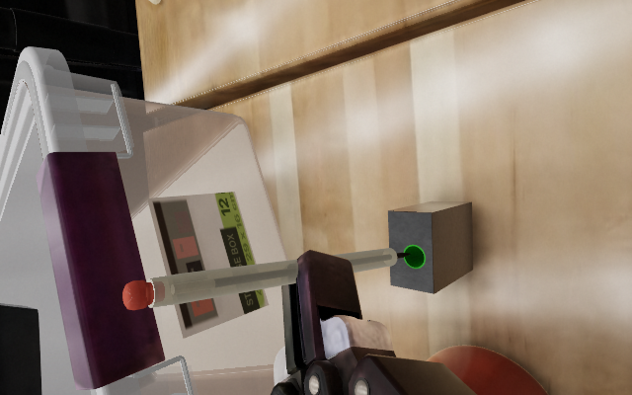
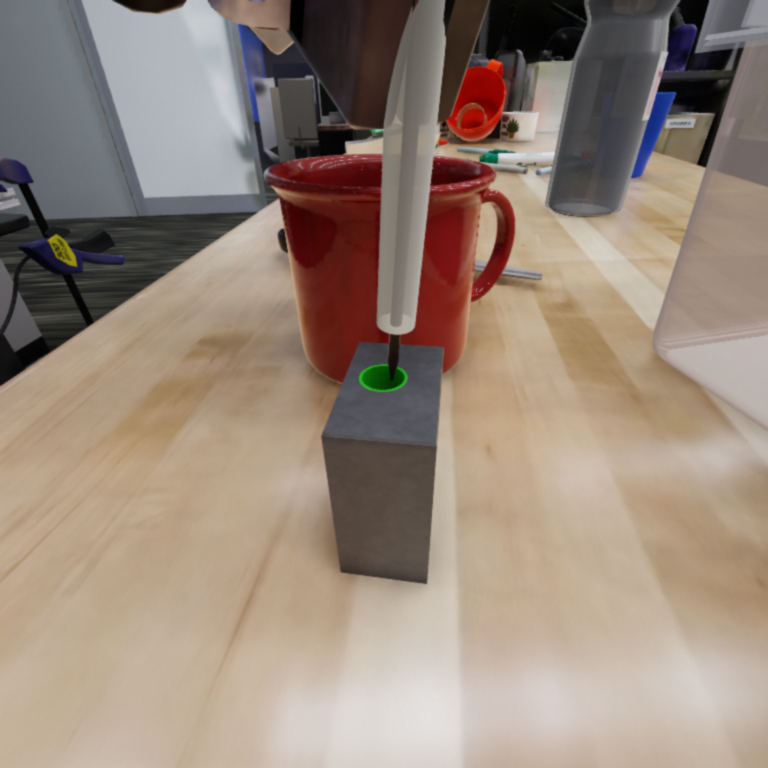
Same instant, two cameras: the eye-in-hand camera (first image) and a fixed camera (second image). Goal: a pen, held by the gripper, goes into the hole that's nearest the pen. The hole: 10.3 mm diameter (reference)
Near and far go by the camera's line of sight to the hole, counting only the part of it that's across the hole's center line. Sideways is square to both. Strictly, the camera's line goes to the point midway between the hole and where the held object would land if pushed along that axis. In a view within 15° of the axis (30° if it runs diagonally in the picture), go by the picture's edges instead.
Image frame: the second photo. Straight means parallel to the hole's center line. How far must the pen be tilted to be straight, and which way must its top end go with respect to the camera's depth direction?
6.7 degrees, top end away from the camera

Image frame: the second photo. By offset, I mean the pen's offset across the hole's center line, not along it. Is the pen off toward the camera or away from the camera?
toward the camera

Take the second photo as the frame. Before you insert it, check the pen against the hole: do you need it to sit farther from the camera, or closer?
Farther

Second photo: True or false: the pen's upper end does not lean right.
false

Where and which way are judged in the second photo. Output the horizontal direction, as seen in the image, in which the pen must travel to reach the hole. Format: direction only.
left
